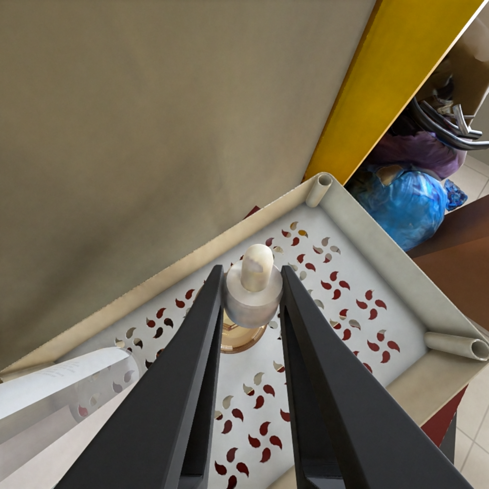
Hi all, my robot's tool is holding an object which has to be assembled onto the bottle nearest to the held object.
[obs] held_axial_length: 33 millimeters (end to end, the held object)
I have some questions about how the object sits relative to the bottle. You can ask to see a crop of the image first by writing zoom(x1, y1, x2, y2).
zoom(170, 230, 340, 400)
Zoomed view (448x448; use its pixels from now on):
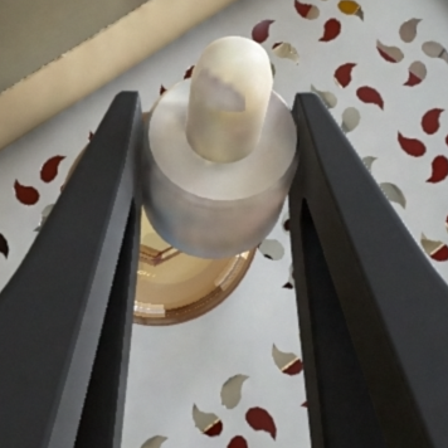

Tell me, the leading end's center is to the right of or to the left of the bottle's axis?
Right

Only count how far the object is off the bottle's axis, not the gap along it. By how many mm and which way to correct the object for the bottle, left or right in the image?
11.7 mm left

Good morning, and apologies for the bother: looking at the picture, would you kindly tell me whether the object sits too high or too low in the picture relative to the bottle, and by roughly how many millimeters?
Too high, by 4.3 mm

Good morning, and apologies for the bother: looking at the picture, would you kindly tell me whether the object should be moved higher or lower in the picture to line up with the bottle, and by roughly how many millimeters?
Lower, by 4.3 mm

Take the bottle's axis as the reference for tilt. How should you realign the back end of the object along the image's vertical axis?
Tilt it down

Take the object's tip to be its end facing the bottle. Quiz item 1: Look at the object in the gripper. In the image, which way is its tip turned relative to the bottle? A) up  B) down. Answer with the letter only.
B

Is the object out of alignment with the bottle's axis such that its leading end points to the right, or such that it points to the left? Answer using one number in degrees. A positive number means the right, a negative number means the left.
-1

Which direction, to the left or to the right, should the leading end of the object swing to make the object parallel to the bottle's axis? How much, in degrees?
1 degree right
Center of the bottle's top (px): (153, 211)
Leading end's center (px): (212, 186)
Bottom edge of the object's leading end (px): (214, 259)
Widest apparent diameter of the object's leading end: 144 px
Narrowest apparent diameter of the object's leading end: 133 px
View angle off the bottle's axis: 6 degrees
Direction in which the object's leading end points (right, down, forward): [0.00, 0.67, 0.74]
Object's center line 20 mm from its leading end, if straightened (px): (213, 181)
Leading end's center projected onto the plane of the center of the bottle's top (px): (212, 188)
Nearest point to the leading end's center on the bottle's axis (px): (143, 212)
